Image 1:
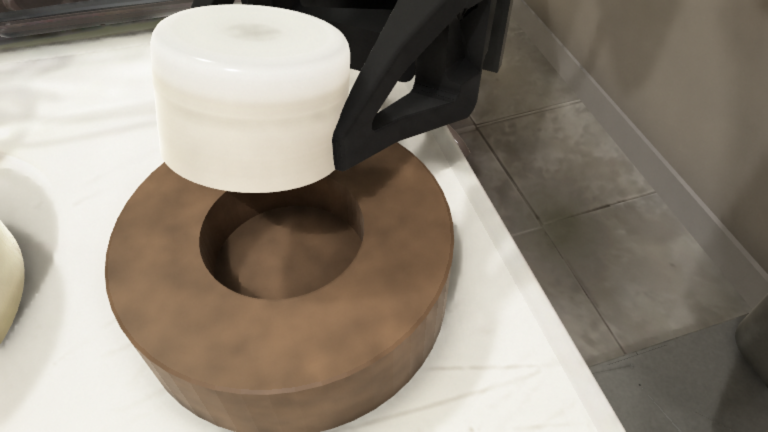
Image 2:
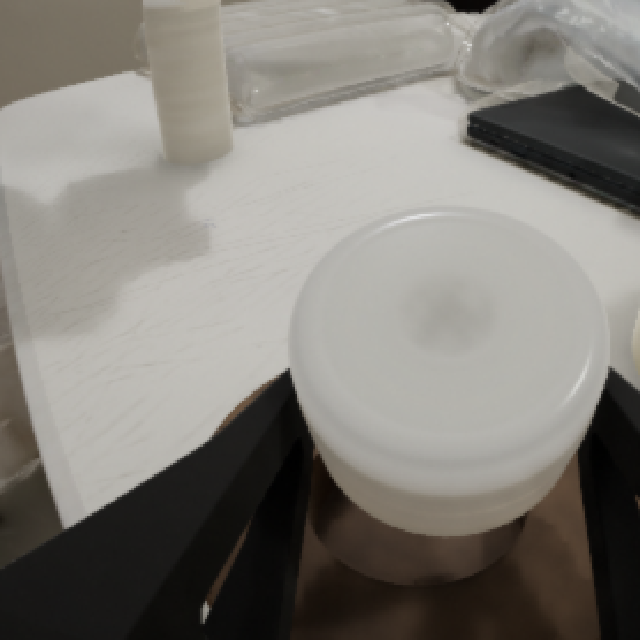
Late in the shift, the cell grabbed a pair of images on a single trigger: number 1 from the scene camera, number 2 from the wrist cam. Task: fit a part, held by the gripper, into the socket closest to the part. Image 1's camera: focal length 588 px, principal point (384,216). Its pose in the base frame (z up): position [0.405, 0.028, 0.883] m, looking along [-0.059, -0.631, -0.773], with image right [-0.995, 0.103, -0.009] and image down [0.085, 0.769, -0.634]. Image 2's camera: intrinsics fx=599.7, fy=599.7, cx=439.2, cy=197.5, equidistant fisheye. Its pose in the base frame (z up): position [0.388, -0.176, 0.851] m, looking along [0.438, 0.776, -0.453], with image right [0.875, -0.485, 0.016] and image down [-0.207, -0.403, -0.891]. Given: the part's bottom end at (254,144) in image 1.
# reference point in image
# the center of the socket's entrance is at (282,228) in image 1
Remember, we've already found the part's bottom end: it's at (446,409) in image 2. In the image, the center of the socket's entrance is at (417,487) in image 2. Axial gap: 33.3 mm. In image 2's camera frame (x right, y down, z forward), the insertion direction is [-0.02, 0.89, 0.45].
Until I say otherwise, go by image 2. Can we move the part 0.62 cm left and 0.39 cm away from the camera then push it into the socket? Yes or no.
No. Swing the part's rear end 17.6° away from the camera, pivoting on its bottom. Then make that move, and push it straight in.

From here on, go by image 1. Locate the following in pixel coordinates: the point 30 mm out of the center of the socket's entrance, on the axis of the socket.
(268,166)

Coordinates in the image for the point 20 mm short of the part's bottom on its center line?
(254,81)

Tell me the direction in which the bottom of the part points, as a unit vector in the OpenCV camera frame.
[-0.12, 0.82, 0.56]

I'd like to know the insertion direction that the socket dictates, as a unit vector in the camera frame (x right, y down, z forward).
[0.01, 0.63, 0.77]

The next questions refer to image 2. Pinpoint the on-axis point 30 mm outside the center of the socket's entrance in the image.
(416,406)

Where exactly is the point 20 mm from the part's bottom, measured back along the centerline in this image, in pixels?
(448,361)

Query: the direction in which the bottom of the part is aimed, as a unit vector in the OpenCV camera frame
[-0.01, 0.71, 0.70]

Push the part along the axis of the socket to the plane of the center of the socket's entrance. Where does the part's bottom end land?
(442,500)

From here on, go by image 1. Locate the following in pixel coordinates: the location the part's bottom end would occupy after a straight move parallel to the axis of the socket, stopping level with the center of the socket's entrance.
(272,215)
